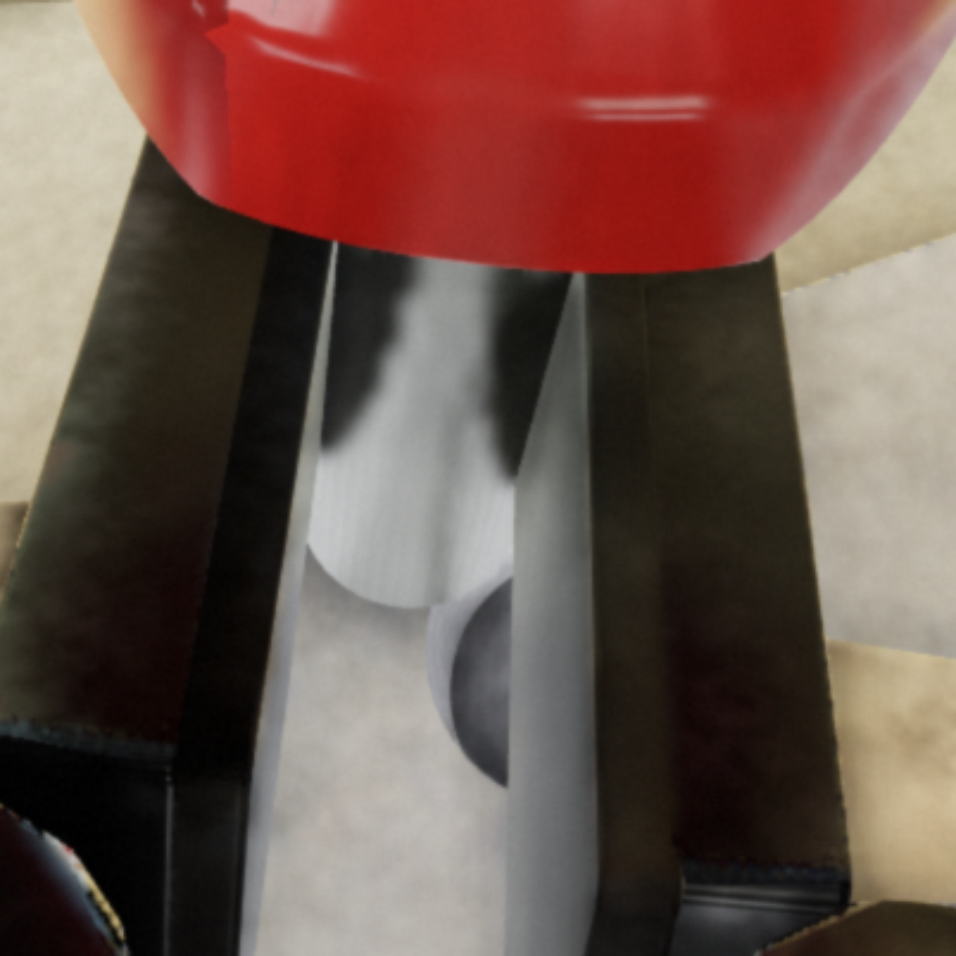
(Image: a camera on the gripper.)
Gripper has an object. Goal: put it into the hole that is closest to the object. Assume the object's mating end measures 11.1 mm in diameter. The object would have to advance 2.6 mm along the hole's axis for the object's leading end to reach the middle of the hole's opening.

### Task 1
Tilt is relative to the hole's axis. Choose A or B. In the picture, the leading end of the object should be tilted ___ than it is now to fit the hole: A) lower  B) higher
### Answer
B
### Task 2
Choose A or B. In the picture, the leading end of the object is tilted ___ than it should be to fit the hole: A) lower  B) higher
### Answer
A
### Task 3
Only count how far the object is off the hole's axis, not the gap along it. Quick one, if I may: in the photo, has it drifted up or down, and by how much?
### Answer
Up, 6.6 mm
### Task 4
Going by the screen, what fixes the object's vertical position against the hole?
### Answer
Bring it lower
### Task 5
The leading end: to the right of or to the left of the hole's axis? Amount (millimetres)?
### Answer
left, 7.8 mm
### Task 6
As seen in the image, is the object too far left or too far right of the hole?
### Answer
Too far left
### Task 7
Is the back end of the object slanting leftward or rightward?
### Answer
It slants rightward.
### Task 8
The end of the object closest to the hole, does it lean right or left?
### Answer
It leans left.
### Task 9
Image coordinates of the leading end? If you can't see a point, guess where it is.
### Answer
(409, 498)
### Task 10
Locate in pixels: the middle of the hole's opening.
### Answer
(571, 645)
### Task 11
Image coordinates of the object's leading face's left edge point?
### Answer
(296, 493)
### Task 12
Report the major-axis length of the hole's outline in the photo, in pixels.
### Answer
310 px
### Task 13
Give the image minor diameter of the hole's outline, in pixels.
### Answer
292 px
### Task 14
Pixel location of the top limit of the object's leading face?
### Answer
(410, 392)
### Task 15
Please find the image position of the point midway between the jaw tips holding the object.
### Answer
(440, 235)
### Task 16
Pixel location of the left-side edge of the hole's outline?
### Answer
(425, 646)
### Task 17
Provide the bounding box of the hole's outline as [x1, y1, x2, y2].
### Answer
[425, 496, 718, 806]
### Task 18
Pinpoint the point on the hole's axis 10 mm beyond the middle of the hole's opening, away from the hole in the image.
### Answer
(568, 614)
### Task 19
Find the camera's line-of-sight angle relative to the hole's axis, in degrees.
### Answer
7.5 degrees
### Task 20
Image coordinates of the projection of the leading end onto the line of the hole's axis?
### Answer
(570, 638)
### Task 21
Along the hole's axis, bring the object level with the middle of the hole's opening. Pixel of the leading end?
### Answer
(414, 509)
